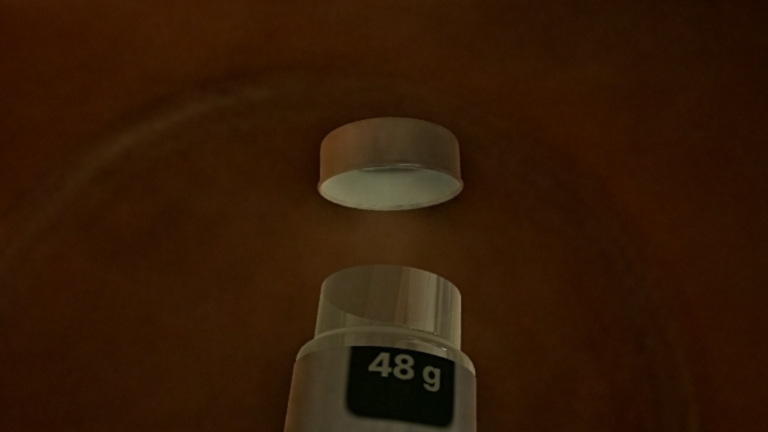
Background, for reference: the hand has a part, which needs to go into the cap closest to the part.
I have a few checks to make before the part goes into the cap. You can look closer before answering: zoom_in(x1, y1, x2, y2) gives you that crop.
zoom_in(200, 72, 560, 432)
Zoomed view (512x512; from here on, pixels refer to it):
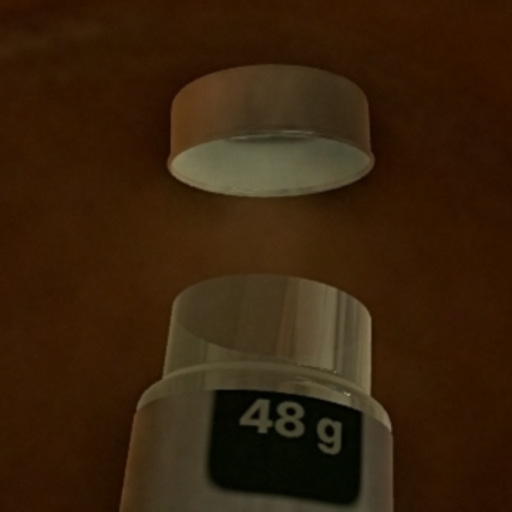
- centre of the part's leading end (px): (271, 319)
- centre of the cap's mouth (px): (270, 167)
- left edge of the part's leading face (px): (172, 312)
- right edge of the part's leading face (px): (371, 325)
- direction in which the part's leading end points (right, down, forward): [0.08, -0.85, 0.52]
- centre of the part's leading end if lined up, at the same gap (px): (273, 323)
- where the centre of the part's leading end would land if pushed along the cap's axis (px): (268, 158)
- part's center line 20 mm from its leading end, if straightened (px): (273, 433)
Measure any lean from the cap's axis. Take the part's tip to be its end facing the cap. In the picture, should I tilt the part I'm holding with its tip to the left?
Yes
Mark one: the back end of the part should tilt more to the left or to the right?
right
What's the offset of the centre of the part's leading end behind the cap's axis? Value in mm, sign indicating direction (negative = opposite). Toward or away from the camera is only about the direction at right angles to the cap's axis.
-5.9
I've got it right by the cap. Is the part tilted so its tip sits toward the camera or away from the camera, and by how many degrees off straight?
Tip away from the camera, 15.8°
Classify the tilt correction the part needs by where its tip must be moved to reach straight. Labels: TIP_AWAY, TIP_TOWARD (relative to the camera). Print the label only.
TIP_TOWARD
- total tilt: 16.5 degrees
